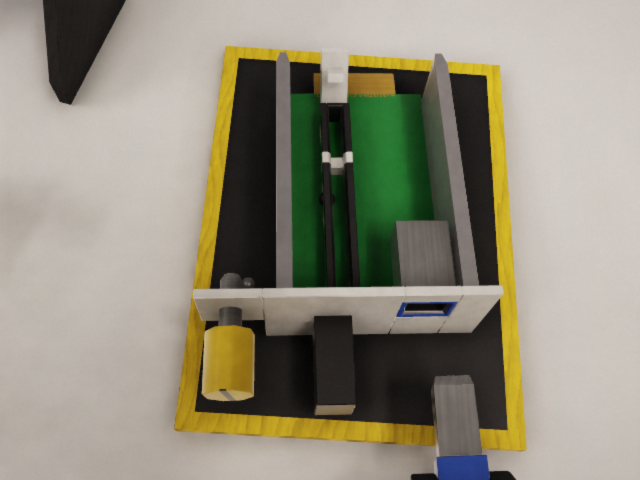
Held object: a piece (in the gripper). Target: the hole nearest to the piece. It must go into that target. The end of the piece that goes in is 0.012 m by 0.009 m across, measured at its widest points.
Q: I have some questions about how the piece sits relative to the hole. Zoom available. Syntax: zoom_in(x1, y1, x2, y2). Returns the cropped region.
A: zoom_in(320, 240, 560, 480)
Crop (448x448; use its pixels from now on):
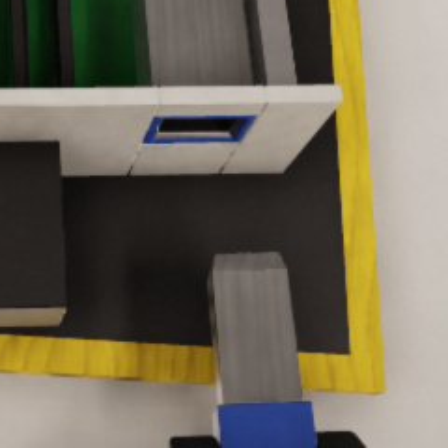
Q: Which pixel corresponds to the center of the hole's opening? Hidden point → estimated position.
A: [198, 130]
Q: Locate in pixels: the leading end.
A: [244, 257]
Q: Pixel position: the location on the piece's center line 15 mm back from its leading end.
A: [254, 353]
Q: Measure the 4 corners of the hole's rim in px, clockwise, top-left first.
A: [163, 120], [245, 119], [231, 139], [153, 141]
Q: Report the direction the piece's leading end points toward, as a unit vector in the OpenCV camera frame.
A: [-0.02, -0.91, 0.42]
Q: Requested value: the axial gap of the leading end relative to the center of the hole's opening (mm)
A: 21
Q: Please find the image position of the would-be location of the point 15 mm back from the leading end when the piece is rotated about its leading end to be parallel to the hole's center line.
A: [255, 353]
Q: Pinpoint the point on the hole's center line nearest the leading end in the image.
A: [211, 256]
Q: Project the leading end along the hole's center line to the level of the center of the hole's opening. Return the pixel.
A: [229, 131]
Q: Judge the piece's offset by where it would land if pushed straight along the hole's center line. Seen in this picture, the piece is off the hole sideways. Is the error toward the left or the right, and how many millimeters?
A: Toward the right, 5 mm
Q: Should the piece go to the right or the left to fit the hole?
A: It should go to the left.
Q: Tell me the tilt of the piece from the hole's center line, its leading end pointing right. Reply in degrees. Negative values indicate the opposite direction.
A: 0.4
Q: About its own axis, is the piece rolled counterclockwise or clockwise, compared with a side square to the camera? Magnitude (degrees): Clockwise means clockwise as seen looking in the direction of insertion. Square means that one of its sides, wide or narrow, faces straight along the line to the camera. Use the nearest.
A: 6.4° clockwise
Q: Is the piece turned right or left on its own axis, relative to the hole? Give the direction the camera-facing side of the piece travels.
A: left
